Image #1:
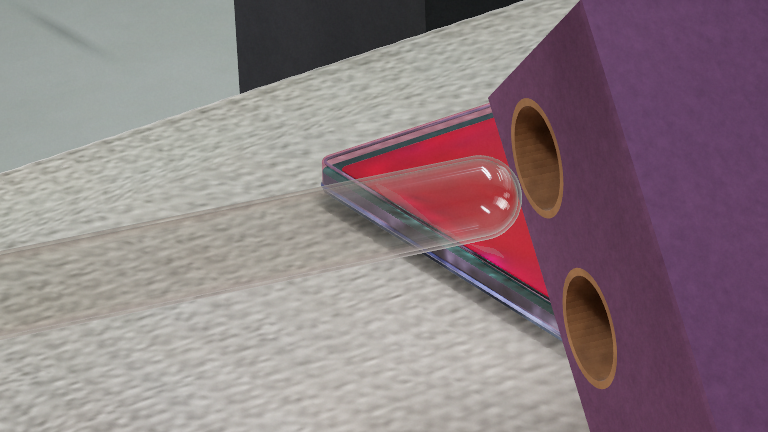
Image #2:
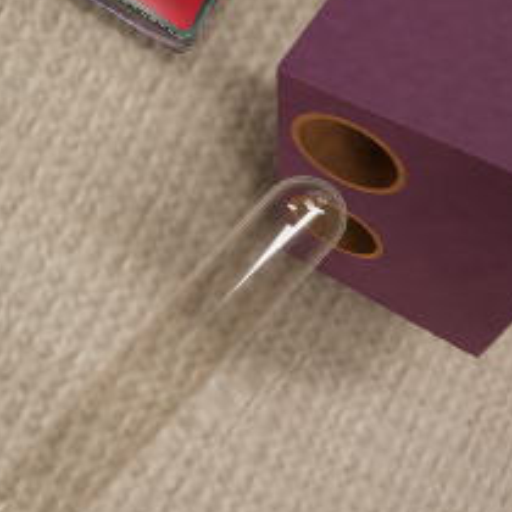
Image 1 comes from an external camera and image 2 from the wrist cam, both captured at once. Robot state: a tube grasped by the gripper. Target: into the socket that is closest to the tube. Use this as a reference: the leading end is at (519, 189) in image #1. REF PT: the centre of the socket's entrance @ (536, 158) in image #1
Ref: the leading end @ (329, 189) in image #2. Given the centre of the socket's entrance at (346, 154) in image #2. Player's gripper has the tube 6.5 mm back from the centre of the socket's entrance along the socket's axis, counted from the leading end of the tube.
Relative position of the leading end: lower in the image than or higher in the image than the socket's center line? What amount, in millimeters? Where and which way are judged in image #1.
6.3 mm lower
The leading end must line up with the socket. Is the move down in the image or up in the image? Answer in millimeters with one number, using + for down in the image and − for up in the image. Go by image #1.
-6.3
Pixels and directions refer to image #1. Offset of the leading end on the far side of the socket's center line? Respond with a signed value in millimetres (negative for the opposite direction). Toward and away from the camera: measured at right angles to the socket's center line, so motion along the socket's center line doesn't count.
-1.5
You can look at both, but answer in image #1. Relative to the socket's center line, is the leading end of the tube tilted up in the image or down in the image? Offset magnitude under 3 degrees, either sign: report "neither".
neither
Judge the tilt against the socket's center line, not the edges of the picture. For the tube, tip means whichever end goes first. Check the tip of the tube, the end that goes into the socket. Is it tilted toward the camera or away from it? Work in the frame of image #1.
Toward the camera
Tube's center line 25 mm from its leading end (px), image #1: (417, 210)
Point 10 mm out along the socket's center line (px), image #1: (498, 166)
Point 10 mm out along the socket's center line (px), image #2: (321, 188)
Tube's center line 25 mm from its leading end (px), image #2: (259, 262)
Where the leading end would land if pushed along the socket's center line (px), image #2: (344, 168)
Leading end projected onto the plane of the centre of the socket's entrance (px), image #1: (544, 184)
